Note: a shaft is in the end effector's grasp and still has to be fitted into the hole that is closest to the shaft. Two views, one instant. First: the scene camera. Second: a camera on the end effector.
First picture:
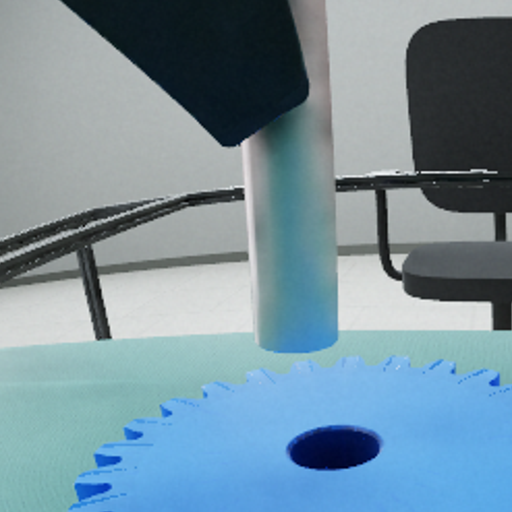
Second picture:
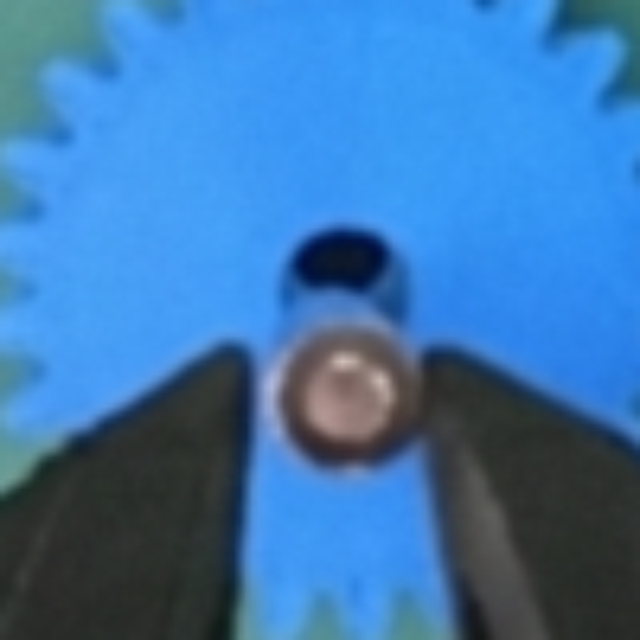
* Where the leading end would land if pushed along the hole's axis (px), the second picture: (328, 325)
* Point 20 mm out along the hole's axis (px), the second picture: (350, 315)

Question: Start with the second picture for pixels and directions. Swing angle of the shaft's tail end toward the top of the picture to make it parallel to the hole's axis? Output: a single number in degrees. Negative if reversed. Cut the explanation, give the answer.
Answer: -5

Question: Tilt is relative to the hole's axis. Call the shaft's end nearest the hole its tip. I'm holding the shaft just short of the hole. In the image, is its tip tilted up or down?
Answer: Down
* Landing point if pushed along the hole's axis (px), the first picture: (308, 442)
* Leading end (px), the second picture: (330, 349)

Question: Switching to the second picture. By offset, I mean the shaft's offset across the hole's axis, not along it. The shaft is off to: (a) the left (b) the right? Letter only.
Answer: a

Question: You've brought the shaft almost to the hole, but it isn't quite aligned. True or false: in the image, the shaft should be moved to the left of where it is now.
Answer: False
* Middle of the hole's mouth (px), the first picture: (334, 446)
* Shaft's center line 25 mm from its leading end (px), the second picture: (337, 370)
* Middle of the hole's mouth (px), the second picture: (346, 290)

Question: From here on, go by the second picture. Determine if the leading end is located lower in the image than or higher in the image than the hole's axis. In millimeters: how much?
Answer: Lower, 3.9 mm

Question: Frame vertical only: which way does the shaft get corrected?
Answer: Toward the top
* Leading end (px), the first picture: (296, 340)

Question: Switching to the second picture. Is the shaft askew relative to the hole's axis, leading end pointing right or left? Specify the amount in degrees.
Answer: Left, 1°
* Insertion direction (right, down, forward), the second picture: [-0.04, -0.04, 1.00]
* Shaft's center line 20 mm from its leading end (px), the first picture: (290, 201)
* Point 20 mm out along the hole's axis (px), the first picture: (321, 317)

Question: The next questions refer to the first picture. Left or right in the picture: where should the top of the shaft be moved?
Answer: Left

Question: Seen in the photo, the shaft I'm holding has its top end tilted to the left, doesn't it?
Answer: No
